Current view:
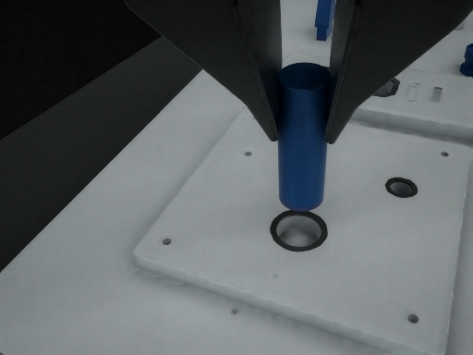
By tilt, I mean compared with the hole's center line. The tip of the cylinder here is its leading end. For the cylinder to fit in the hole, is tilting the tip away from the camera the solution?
No

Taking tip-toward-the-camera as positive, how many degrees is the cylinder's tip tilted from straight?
-3 degrees

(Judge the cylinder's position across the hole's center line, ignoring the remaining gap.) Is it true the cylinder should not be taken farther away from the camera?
Yes
